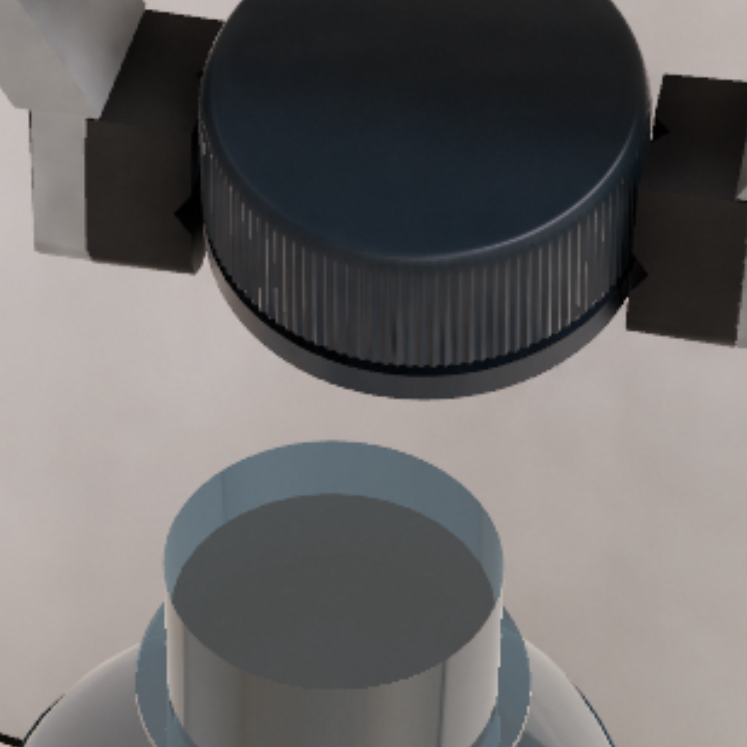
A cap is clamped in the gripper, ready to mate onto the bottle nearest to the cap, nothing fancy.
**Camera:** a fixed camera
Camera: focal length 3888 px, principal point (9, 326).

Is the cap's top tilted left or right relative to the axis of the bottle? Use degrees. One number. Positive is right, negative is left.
-1.1
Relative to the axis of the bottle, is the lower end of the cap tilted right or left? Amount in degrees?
1.1° right
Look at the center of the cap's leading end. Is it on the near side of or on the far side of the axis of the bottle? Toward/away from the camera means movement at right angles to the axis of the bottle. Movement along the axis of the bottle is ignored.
Far side
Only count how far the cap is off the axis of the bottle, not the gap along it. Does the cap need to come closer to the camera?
Yes.
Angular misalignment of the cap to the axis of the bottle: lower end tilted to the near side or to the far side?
Far side
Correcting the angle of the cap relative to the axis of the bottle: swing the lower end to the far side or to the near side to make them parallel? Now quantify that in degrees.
10.4° to the near side
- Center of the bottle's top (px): (333, 561)
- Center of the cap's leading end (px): (424, 219)
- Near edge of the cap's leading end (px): (424, 400)
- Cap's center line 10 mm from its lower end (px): (424, 149)
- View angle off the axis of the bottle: 42.9°
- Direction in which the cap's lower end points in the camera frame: [0.09, 0.59, 0.80]
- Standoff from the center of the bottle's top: 43 mm
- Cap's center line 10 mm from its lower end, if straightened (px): (426, 133)
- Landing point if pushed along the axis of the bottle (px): (416, 549)
